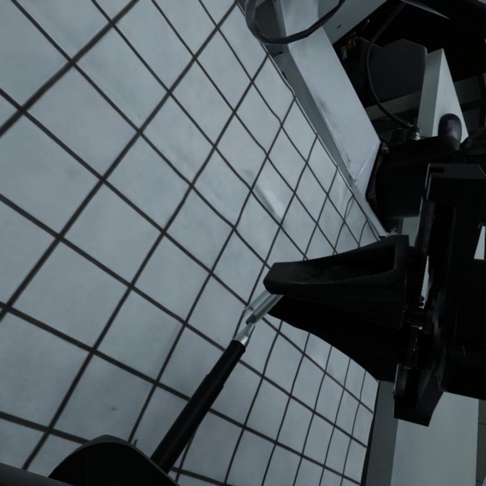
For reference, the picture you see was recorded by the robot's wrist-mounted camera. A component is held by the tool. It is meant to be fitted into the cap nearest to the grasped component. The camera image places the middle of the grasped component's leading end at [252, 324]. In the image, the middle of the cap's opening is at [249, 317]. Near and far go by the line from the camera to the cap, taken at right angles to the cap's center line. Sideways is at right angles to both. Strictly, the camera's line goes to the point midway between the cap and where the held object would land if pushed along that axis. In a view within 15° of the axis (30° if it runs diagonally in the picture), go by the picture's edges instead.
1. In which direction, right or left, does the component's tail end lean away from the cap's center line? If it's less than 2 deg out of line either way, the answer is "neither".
Right
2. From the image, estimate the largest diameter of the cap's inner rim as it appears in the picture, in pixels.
17
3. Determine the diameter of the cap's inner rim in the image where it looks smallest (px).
10
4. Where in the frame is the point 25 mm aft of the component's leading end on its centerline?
[228, 361]
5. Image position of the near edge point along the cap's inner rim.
[253, 313]
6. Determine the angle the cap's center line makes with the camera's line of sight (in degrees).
54
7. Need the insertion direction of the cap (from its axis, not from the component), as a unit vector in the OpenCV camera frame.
[0.59, -0.43, 0.69]
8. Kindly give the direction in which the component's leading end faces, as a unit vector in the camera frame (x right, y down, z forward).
[0.47, -0.52, 0.71]
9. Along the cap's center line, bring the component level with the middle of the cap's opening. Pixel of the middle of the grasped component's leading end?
[253, 323]
